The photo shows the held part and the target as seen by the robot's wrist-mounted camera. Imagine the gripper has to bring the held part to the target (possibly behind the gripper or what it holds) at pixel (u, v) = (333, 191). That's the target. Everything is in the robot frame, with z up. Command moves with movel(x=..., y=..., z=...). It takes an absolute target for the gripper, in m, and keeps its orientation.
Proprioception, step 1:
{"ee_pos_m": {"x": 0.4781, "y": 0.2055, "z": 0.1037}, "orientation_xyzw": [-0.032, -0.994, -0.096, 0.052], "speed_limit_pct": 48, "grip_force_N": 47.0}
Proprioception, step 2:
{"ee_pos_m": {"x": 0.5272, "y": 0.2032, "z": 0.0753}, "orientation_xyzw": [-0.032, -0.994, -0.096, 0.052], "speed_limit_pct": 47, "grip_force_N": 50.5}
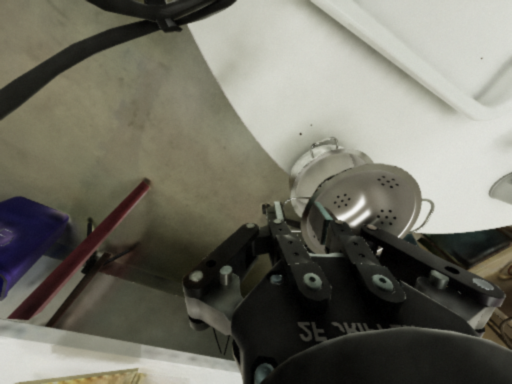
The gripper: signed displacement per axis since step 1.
{"x": 0.0491, "y": -0.0023, "z": -0.0284}
